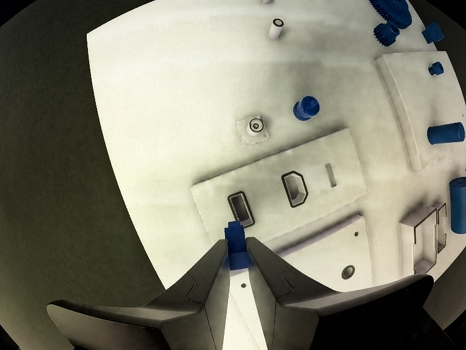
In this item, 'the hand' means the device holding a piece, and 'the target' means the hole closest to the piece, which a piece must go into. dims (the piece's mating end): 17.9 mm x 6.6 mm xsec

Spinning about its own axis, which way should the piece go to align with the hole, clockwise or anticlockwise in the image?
It should go anticlockwise.
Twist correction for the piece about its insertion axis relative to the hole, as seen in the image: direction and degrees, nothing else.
counterclockwise 10°
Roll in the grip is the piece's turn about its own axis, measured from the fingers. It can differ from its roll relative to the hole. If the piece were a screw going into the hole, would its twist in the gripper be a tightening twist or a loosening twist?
It would be a loosening twist of 6 degrees.
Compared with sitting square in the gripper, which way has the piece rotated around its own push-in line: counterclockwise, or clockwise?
It has rotated counterclockwise, by 6 degrees.
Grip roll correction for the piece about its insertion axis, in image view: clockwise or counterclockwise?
clockwise
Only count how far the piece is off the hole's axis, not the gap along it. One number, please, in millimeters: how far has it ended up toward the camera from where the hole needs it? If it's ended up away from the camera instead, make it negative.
-9.9 mm
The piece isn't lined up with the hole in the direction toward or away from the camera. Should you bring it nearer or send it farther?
Nearer
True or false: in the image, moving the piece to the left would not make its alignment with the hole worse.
False
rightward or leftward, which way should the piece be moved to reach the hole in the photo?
rightward
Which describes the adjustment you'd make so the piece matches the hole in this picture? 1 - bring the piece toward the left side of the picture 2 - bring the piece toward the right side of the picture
2
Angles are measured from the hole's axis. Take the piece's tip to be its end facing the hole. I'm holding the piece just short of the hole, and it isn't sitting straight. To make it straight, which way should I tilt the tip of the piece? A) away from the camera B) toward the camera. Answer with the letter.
A
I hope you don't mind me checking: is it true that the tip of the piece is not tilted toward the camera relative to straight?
No
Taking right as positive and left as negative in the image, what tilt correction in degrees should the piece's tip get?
-5°
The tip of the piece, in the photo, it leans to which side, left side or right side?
right
